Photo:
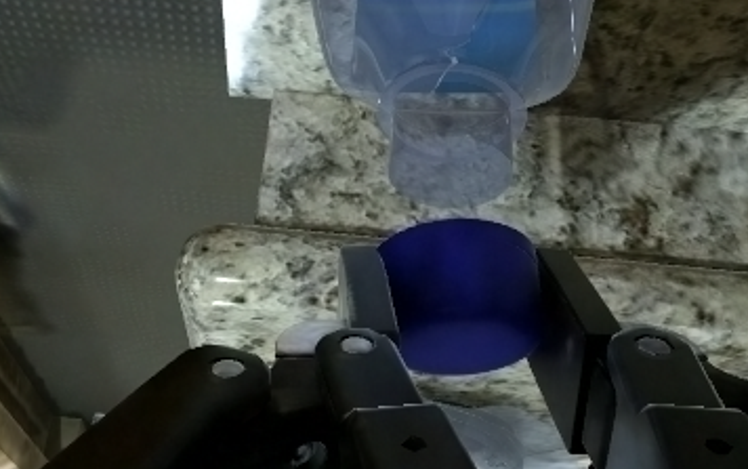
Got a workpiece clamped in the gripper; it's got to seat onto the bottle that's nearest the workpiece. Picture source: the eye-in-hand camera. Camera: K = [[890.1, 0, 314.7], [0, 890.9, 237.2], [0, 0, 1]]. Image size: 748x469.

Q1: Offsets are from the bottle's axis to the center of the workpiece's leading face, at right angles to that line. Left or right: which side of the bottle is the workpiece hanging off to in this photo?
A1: right
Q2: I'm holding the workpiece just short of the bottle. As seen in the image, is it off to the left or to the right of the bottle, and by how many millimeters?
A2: To the right, 1 mm
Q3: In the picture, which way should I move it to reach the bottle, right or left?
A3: left
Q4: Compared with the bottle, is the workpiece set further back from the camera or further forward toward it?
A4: Further forward
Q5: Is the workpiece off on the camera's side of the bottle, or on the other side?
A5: the camera's side
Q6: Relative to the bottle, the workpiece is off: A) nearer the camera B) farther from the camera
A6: A
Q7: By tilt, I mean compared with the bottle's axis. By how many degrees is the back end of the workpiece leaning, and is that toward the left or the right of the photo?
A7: 5°, toward the right.
